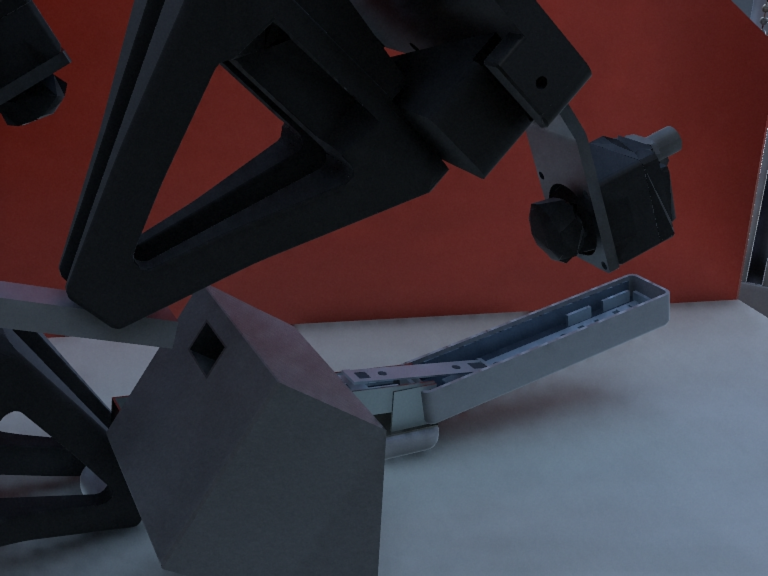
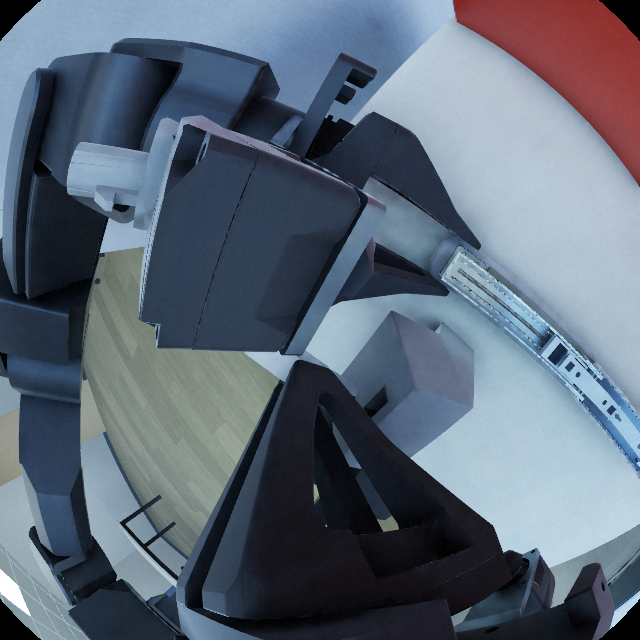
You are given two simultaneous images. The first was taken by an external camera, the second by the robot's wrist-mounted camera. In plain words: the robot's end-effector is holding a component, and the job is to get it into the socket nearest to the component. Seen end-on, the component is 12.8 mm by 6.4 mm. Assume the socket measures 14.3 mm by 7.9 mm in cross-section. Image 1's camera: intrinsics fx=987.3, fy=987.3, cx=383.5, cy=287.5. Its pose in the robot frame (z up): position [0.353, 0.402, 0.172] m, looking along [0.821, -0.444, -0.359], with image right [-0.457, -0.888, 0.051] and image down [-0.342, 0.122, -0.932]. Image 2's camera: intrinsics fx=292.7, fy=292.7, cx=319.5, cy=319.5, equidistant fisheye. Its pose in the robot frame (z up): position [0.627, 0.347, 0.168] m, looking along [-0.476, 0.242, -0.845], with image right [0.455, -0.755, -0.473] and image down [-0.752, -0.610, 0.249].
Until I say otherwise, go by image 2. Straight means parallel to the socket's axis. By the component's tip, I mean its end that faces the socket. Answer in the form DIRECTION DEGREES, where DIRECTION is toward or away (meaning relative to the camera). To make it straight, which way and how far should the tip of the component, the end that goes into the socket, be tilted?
away 10
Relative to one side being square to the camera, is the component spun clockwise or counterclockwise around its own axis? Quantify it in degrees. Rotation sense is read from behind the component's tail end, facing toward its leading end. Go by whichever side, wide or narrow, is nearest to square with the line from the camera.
Clockwise, 36°
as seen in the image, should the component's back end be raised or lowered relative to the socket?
it should be lowered.
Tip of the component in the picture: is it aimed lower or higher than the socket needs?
lower
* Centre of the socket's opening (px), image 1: (206, 348)
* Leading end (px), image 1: (169, 326)
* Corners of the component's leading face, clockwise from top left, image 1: (166, 304), (178, 321), (172, 348), (160, 330)
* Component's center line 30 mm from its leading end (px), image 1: (32, 308)
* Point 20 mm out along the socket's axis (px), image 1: (133, 315)
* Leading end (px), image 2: (346, 402)
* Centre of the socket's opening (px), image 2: (375, 404)
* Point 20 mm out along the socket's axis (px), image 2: (330, 390)
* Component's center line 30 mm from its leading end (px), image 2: (281, 356)
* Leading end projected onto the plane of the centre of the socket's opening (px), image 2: (373, 410)
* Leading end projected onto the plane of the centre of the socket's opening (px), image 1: (212, 345)
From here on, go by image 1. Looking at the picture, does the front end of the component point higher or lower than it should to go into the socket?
higher
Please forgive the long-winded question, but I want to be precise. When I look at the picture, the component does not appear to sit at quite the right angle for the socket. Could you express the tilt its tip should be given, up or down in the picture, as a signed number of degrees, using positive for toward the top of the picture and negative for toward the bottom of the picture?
-16°
